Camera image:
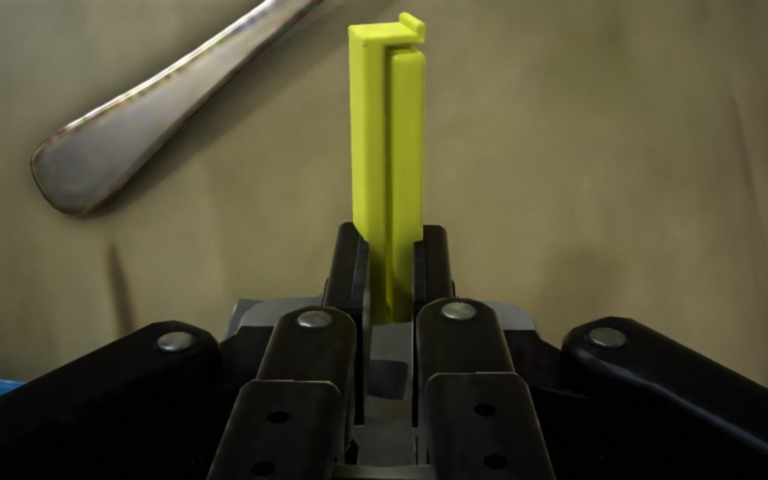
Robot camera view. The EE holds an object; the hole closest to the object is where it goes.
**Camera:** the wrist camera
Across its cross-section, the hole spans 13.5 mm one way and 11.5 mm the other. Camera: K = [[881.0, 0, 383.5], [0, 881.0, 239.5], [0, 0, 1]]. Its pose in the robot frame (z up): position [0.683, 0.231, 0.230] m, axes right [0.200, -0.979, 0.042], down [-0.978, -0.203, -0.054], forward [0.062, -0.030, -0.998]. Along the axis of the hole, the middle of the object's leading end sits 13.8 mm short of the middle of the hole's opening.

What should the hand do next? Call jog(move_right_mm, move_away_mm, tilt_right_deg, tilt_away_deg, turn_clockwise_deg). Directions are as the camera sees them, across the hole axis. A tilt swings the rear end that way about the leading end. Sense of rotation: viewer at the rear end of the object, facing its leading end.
jog(0.3, -0.8, 7, 0, 17)

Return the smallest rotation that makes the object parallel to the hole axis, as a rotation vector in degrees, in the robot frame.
[3, 0, -6]

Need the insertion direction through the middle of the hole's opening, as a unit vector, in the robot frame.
[-0.88, -0.08, -0.47]

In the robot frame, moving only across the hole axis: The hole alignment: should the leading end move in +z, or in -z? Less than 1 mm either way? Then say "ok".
ok

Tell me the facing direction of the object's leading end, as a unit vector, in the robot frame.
[-0.86, -0.20, -0.47]

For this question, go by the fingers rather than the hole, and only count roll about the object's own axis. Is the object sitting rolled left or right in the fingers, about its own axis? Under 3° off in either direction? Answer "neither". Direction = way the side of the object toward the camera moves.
Right

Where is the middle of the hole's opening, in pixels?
[379, 377]

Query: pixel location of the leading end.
[386, 315]

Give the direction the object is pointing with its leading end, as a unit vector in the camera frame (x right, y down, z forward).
[0.01, 0.91, 0.42]

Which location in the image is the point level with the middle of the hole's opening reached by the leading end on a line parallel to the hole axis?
[378, 375]

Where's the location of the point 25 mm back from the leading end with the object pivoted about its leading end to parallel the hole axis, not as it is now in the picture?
[403, 195]

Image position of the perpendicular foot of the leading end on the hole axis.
[388, 317]
